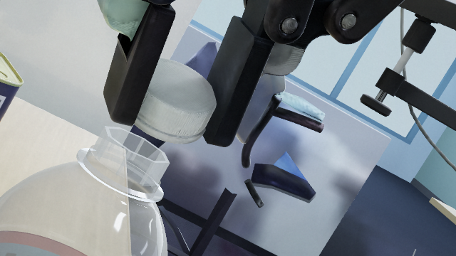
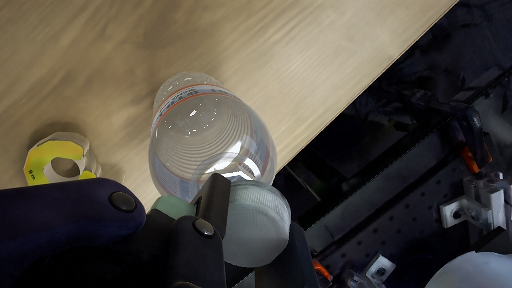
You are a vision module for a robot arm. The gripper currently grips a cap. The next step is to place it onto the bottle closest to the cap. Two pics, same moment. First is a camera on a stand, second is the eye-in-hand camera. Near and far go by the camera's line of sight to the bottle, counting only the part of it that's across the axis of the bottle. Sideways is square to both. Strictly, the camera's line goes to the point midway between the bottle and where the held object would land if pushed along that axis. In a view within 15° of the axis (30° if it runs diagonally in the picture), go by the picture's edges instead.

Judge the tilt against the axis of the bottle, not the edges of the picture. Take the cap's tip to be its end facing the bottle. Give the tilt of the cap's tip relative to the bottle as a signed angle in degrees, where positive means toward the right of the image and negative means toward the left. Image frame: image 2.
+22°
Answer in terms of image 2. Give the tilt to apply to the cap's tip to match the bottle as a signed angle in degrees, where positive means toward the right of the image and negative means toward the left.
-22°
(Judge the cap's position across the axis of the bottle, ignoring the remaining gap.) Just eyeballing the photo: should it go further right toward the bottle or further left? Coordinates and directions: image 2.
It should go further left.
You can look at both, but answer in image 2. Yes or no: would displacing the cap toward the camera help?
Yes
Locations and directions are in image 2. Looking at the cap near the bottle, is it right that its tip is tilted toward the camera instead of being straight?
Yes
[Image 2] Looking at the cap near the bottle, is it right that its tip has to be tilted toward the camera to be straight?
No
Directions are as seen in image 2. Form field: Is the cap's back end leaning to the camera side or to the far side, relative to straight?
The back end leans 2° to the far side.
